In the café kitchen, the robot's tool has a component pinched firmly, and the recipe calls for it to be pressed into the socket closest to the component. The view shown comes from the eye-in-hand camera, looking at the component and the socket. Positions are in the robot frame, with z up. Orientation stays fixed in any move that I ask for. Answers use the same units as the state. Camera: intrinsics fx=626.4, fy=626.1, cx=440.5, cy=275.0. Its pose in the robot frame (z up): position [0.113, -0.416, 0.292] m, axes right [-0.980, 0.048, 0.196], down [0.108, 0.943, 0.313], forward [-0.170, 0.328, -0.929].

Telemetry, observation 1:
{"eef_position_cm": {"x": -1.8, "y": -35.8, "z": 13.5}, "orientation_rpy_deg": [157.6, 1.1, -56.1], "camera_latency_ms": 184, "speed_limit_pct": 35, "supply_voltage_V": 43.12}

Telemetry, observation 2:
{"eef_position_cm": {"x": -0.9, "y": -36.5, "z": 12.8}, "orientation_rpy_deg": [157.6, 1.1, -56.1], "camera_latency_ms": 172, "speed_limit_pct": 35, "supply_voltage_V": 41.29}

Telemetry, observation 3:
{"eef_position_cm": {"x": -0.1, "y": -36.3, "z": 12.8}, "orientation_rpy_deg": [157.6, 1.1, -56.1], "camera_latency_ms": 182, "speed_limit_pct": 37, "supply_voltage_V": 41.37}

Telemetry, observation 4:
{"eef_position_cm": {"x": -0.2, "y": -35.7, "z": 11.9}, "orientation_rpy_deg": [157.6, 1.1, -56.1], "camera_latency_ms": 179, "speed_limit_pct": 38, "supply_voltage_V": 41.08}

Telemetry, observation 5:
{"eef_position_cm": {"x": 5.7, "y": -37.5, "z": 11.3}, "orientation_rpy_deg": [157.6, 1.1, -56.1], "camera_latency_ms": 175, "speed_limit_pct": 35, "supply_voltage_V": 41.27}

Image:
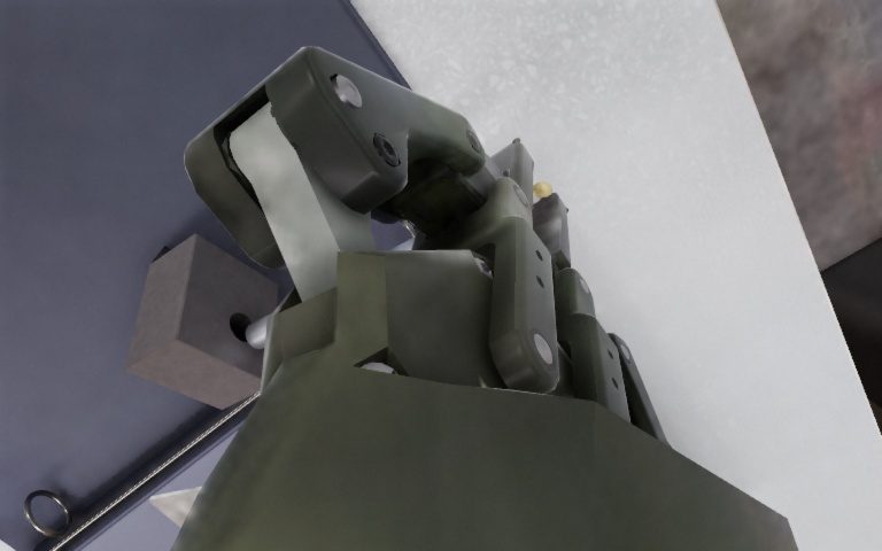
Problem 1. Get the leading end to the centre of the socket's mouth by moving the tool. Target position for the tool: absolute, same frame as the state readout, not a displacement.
{"x": 6.1, "y": -37.9, "z": 11.1}

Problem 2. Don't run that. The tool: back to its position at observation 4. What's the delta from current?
{"x": -5.9, "y": 1.8, "z": 0.6}

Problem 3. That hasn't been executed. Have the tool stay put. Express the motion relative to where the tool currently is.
{"x": 0.0, "y": 0.0, "z": 0.0}
